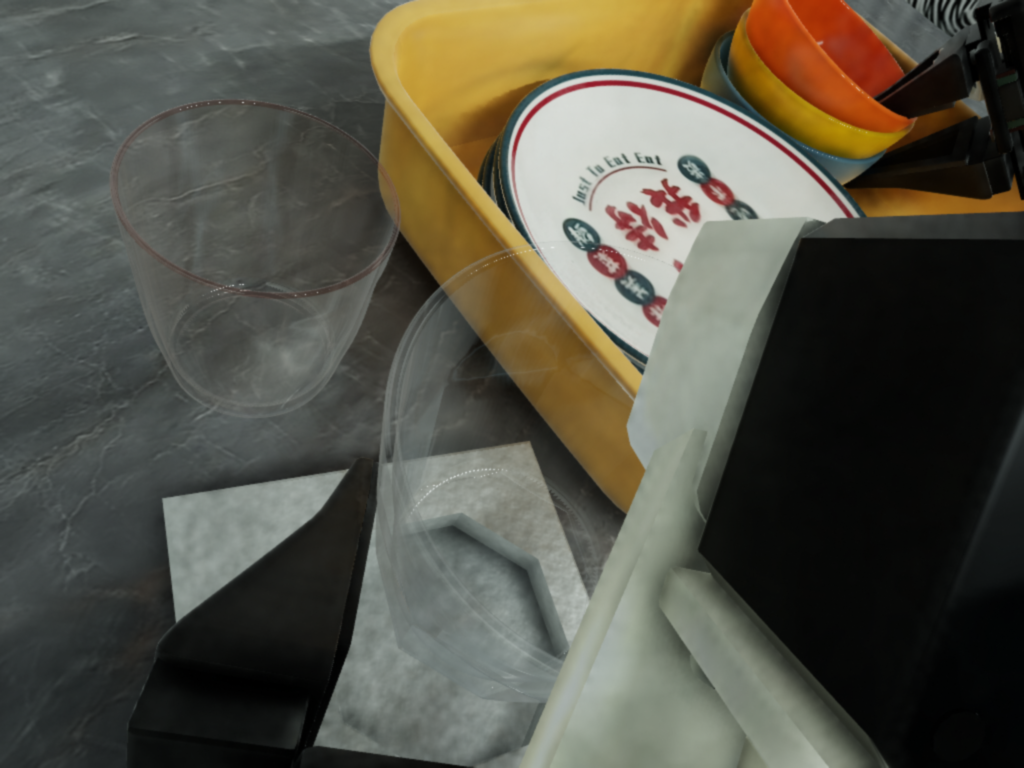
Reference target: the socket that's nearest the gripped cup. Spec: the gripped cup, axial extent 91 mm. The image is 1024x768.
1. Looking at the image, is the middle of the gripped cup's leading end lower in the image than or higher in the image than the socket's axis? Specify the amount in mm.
13.3 mm higher
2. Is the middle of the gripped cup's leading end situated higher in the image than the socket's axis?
yes
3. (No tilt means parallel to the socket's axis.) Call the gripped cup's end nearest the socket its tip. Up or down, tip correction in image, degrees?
Down 4°
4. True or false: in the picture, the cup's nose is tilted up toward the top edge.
True
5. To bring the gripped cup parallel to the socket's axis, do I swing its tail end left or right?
right
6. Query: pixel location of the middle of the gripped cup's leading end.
(489, 574)
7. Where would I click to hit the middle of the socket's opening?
(450, 631)
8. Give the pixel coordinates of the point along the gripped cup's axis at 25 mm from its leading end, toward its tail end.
(517, 547)
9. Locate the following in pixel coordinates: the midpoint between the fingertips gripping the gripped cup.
(525, 518)
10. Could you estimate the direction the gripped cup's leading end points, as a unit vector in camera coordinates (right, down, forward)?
[-0.29, 0.49, 0.82]
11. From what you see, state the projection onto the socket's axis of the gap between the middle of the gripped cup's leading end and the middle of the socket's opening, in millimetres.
10.4
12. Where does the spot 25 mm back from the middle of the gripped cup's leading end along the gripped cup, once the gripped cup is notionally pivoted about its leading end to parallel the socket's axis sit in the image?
(521, 541)
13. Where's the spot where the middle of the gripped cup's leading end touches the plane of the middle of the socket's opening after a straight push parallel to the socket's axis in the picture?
(478, 586)
